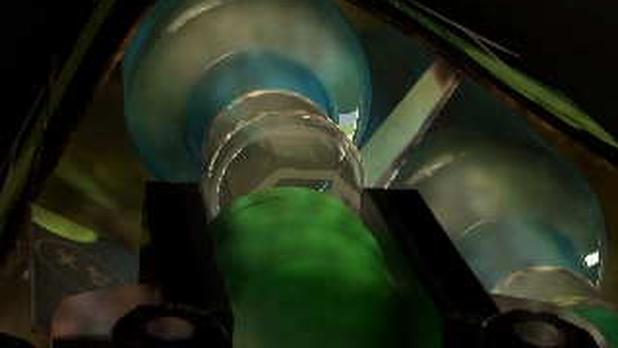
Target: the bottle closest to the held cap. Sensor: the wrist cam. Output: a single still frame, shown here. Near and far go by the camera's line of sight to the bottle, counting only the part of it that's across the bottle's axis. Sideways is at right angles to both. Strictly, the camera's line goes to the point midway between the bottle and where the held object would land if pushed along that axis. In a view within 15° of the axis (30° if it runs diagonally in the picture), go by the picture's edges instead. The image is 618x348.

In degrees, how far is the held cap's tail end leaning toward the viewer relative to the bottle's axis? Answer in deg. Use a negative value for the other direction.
-5
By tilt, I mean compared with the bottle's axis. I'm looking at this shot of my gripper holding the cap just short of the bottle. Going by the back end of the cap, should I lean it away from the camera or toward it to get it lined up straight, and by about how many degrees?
Toward the camera, 5°
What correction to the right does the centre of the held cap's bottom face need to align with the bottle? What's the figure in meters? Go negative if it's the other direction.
0.004
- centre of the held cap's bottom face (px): [282, 270]
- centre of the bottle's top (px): [301, 234]
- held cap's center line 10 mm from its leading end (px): [295, 310]
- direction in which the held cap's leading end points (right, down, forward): [-0.04, -0.29, 0.96]
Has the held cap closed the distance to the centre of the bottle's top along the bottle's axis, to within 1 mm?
no
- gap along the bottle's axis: 0.010 m
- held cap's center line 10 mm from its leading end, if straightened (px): [293, 304]
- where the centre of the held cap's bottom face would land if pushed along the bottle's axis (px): [272, 241]
